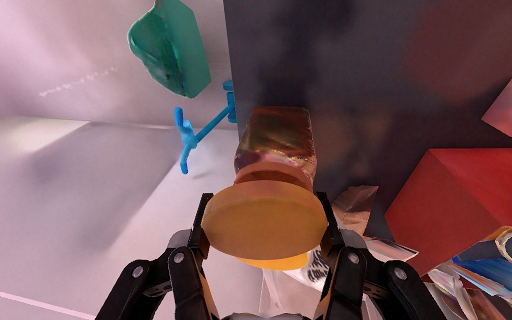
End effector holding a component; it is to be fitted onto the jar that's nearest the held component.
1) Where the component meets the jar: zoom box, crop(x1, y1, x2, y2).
crop(160, 40, 370, 250)
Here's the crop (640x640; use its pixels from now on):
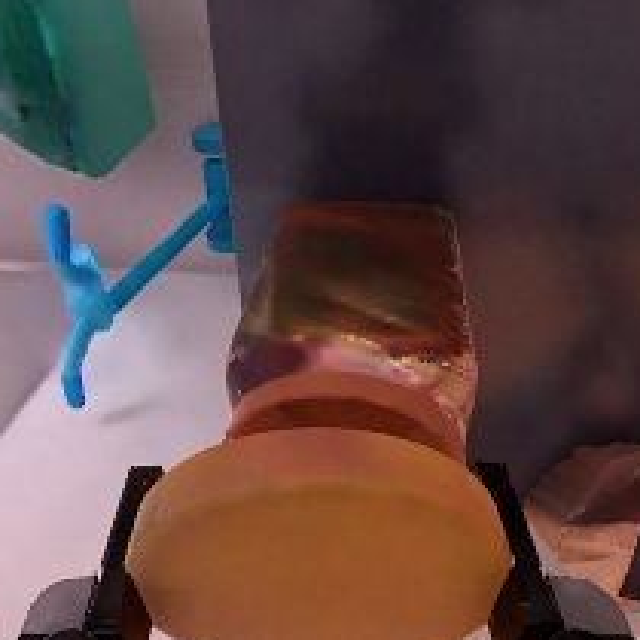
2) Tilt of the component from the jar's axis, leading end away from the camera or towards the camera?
Away
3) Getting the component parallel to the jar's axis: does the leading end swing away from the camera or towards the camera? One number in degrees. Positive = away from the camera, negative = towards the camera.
-2
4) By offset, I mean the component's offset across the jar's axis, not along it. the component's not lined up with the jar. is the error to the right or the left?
to the left
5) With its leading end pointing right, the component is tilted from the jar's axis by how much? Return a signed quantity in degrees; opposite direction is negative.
-9
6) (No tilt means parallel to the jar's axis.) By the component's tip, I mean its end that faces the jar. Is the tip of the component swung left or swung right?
It's swung left.
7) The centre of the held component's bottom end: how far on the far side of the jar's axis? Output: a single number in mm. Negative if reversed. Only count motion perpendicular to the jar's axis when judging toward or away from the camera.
-22.4
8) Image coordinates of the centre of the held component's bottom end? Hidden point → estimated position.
(315, 549)
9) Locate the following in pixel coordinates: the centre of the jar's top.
(339, 481)
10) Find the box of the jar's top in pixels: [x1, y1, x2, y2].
[219, 393, 467, 546]
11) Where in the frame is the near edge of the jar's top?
(351, 394)
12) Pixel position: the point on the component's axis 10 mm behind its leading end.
(317, 593)
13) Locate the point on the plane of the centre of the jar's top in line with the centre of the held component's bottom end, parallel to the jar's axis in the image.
(332, 430)
